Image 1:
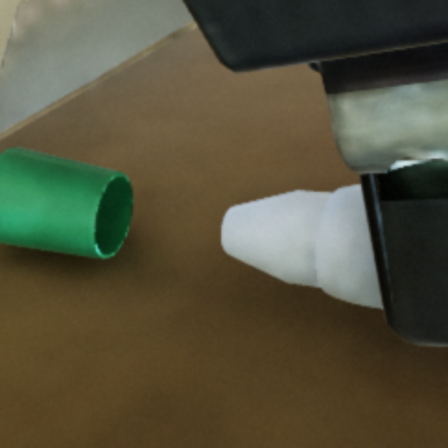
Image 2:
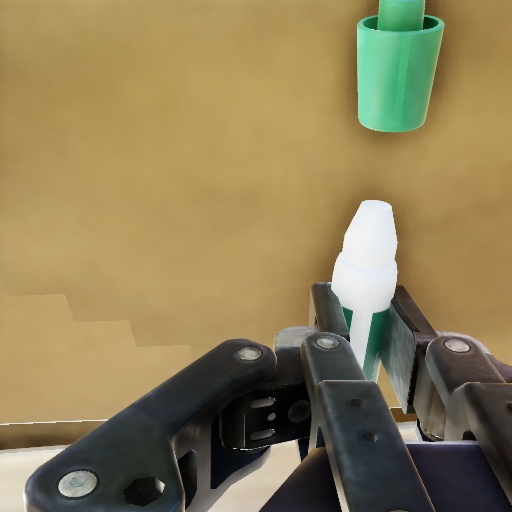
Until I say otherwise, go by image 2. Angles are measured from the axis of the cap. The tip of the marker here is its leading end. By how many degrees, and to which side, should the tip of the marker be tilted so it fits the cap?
4° to the left

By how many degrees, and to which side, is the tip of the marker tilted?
4° to the right

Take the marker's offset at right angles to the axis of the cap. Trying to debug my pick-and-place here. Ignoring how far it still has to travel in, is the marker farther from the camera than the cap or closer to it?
Closer

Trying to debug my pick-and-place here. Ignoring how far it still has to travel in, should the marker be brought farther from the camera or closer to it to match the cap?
Farther

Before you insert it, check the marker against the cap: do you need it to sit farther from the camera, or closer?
Farther

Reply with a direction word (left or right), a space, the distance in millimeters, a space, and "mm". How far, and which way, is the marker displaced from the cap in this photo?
left 1.9 mm

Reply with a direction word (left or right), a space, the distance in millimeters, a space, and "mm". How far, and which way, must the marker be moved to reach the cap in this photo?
right 1.9 mm

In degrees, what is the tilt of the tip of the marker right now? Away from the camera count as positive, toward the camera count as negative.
+9°

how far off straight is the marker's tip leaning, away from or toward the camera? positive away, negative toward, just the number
+9°
